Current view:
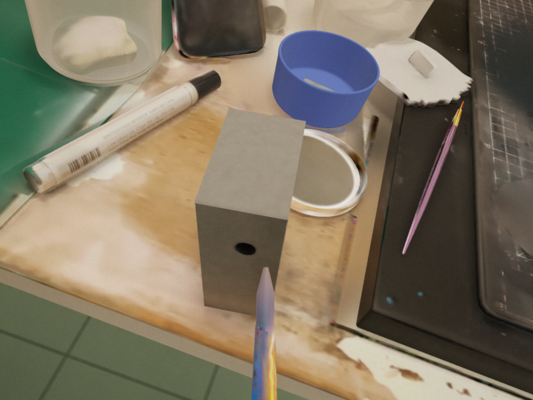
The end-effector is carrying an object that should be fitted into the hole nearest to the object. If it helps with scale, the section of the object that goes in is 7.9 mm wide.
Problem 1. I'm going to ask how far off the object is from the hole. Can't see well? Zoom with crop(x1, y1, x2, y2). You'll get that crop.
crop(190, 220, 320, 350)
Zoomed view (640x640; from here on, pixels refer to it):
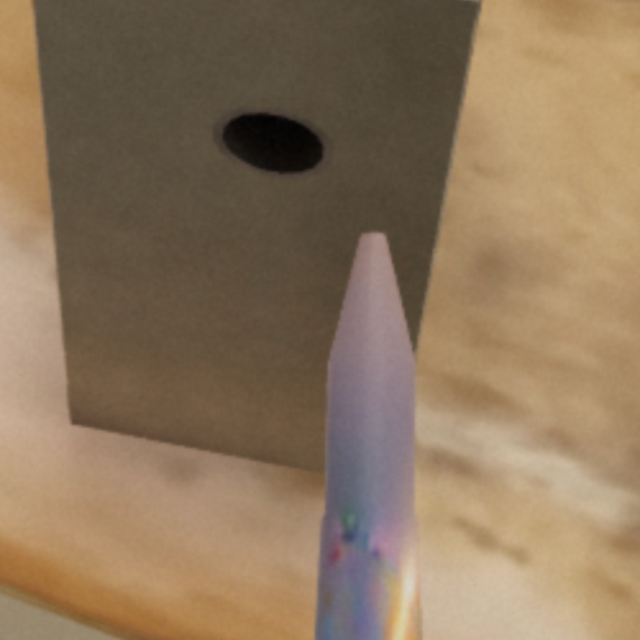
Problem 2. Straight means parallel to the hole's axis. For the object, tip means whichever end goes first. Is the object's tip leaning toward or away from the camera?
It's leaning toward the camera.
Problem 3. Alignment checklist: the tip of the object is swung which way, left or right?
left
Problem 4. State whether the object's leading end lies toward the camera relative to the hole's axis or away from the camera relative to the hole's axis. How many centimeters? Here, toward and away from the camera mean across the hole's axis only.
toward, 0.4 cm
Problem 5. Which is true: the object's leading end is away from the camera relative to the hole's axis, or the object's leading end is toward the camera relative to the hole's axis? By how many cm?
toward, 0.4 cm
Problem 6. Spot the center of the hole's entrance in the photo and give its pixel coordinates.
(273, 143)
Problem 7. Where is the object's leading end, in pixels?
(373, 235)
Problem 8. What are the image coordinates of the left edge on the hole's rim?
(221, 132)
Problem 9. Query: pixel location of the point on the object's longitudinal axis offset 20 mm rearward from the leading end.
(370, 496)
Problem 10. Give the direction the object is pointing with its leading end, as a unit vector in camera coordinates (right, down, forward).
[0.01, -0.90, 0.43]
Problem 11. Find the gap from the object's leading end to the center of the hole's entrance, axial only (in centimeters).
0.9 cm
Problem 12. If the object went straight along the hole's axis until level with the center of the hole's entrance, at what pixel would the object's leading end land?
(391, 145)
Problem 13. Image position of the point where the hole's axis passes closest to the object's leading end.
(251, 232)
